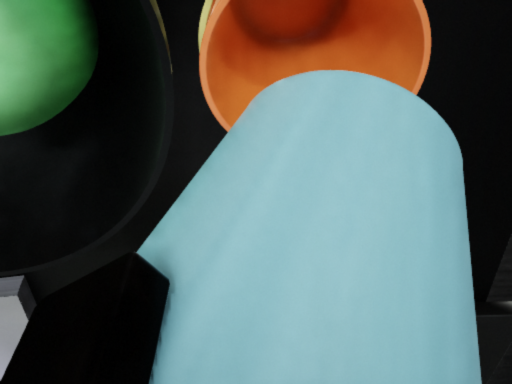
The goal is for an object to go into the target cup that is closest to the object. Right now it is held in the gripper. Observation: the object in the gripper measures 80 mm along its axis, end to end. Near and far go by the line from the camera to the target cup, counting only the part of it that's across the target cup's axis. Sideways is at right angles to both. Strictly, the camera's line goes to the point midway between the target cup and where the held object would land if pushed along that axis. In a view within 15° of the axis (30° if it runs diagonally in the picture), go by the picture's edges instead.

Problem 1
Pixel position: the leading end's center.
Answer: (345, 158)

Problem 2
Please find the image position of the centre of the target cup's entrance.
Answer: (315, 68)

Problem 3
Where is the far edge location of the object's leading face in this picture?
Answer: (369, 227)

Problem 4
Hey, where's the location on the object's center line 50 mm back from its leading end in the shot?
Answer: (293, 328)

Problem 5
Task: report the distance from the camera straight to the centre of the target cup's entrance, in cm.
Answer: 18.1 cm

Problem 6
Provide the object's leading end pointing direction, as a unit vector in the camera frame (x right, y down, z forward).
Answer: [0.32, -0.74, 0.60]

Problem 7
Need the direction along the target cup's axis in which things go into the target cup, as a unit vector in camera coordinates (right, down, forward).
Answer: [-0.07, -0.64, 0.76]

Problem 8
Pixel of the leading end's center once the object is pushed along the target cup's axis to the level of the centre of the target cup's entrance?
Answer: (315, 69)

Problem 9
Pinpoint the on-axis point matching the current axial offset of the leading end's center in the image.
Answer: (344, 157)

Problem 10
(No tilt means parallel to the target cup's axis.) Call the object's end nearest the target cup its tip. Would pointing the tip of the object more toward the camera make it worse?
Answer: Yes

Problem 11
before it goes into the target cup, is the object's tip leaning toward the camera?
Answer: yes

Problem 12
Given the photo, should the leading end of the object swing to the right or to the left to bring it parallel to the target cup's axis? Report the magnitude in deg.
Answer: Left, 24.4 degrees

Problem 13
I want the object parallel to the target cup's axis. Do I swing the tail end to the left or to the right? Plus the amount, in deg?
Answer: Right, 24.4 degrees
